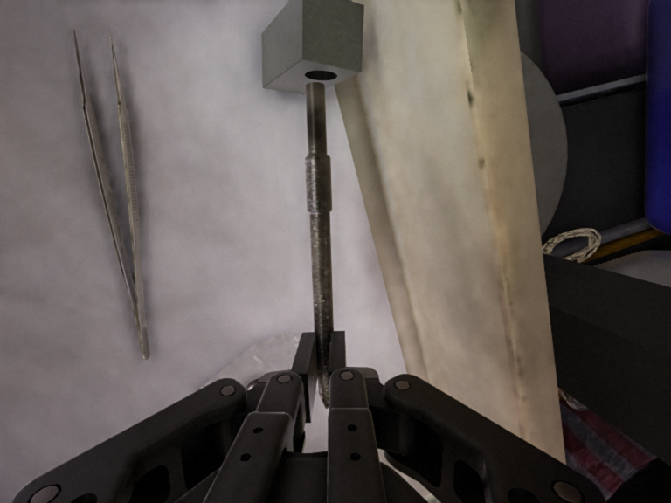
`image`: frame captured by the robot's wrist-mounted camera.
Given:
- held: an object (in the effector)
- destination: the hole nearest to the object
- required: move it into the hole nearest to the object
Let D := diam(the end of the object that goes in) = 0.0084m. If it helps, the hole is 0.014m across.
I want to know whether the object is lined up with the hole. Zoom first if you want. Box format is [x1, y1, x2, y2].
[270, 40, 380, 150]
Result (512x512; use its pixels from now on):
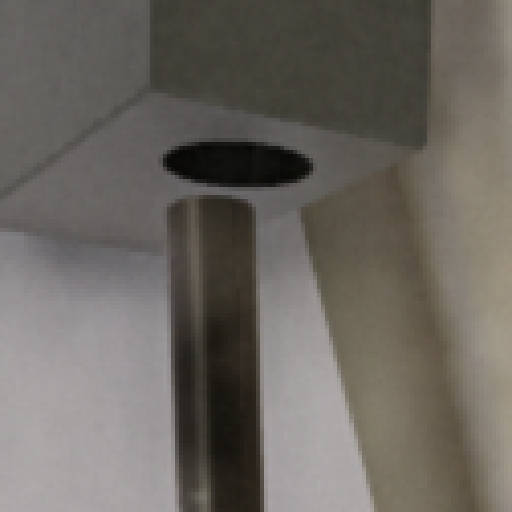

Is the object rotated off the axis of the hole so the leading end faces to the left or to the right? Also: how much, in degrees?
Left, 3 degrees

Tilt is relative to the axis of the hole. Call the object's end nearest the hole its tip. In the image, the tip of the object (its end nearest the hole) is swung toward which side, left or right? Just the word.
left

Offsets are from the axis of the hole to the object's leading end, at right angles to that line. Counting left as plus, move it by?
-2.5 mm

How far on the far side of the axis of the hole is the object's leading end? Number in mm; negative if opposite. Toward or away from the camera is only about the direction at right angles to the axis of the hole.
-1.4

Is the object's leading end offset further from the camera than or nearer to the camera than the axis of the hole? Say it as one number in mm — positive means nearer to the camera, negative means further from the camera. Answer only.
1.4
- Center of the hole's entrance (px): (237, 165)
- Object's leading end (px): (210, 210)
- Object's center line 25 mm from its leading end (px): (220, 491)
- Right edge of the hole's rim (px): (313, 169)
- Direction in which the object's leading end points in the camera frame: [-0.03, -0.99, -0.14]
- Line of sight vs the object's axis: 72 degrees
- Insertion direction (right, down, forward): [0.03, -0.98, -0.21]
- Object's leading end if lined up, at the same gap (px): (236, 215)
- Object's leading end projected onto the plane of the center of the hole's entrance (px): (210, 159)
